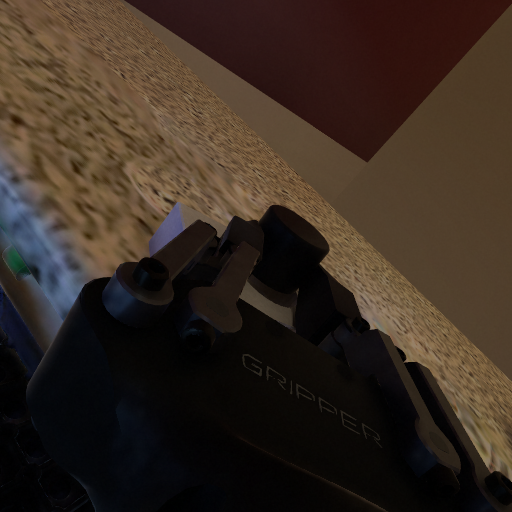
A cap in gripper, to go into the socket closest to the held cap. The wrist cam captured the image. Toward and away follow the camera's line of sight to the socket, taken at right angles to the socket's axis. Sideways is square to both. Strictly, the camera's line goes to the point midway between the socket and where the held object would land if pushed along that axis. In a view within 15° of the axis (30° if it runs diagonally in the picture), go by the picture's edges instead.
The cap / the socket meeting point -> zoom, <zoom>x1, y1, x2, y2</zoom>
<zoom>220, 190, 360, 330</zoom>
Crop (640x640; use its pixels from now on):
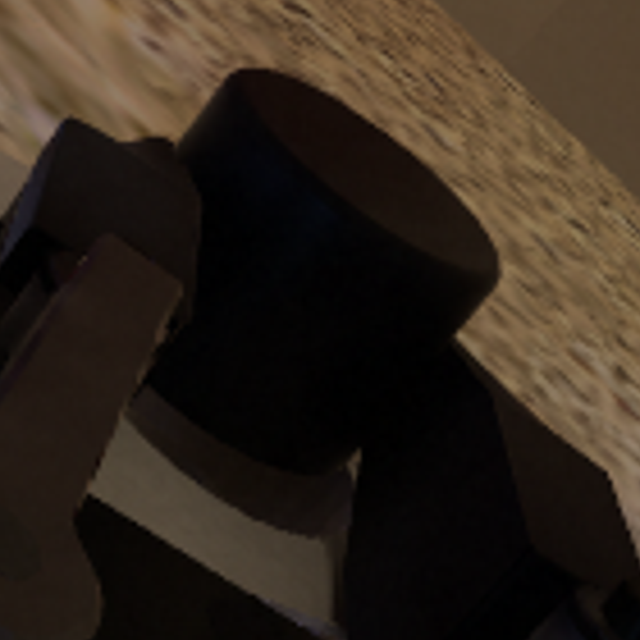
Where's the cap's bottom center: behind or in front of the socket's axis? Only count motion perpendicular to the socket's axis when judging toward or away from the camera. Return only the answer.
behind
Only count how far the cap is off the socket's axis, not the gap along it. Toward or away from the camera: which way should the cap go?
Toward the camera
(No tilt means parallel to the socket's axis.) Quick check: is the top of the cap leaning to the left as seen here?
Yes.
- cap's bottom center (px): x=219, y=360
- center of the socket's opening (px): x=212, y=394
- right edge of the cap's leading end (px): x=347, y=463
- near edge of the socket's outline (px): x=159, y=453
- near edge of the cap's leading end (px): x=174, y=409
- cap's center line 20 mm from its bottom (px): x=345, y=200
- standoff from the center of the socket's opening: 2.3 mm
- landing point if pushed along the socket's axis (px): x=204, y=377
